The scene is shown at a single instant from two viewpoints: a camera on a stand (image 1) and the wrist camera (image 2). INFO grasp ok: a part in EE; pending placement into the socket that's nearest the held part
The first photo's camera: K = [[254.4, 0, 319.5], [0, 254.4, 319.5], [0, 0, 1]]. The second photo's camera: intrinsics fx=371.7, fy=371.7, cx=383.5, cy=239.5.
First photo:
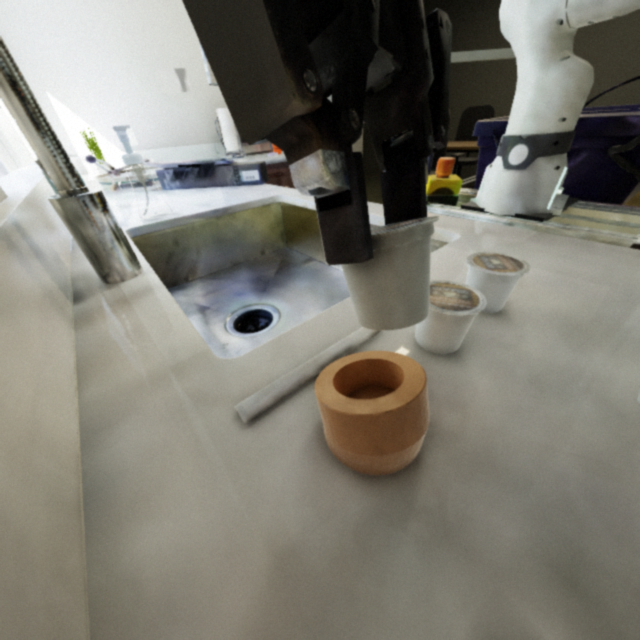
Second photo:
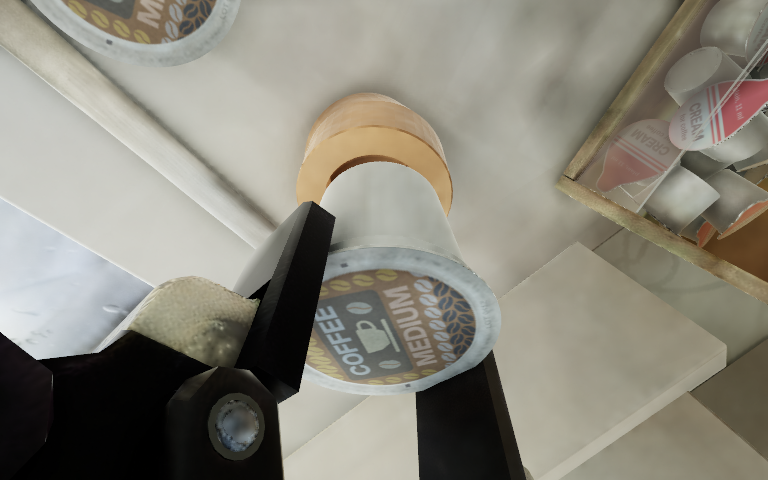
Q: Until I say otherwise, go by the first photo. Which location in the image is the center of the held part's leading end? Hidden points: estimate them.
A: [391, 316]
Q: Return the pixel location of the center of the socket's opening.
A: [367, 376]
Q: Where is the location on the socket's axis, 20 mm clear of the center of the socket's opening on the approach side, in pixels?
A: [362, 346]
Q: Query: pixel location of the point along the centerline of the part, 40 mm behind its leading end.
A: [381, 239]
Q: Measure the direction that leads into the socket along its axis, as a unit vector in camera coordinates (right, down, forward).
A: [0.21, 0.92, 0.32]
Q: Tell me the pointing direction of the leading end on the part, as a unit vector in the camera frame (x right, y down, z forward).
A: [0.22, 0.92, 0.34]
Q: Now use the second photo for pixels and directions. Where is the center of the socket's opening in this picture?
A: [374, 201]
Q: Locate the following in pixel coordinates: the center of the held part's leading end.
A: [380, 213]
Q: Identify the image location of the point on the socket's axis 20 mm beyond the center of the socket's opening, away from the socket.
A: [373, 231]
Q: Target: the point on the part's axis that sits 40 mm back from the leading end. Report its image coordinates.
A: [381, 318]
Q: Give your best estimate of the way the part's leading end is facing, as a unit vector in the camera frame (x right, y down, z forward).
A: [-0.02, -0.64, 0.77]
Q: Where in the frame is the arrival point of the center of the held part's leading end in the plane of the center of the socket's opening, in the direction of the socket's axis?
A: [380, 161]
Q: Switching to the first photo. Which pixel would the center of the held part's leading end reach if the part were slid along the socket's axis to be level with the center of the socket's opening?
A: [398, 372]
